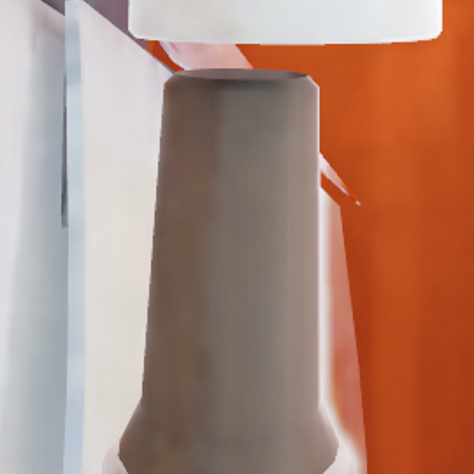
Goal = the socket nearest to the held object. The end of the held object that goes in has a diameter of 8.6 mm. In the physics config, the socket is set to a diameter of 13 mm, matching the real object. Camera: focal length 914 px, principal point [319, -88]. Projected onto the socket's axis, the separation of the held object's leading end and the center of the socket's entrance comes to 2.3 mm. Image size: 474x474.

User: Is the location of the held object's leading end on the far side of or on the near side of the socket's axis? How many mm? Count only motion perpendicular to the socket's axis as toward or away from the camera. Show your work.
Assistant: Leading end at [242, 73], socket at [286, 33]
Gap along the axis ≈ 2.3 mm
Pushed straight in, it lands at [242, 30]
Its miss has a component of 3.7 px to the far side
Scale that way ≈ 0.82 px/mm
Offset = 3.7 / 0.82 = 4.5 mm
=> Far side, 4.5 mm
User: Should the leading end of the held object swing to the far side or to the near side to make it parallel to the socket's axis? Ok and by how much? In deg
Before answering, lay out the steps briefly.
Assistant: Leading end at [242, 73]
10 mm back along its center line: [235, 267]
If it were straight, that would be at [241, 267]
The difference has a component of 0.2 px to the near side
At about 5.72 px/mm, that's 0.2 / 5.72 = 0.0 mm
Its back end leans asin(0.0 / 10) = 0° that way
=> 0 deg
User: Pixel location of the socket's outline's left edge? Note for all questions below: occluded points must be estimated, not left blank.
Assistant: [150, 34]
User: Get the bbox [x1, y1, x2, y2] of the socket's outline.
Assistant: [150, 28, 420, 40]
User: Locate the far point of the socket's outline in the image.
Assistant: [283, 28]
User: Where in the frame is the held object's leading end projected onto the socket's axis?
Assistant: [286, 81]
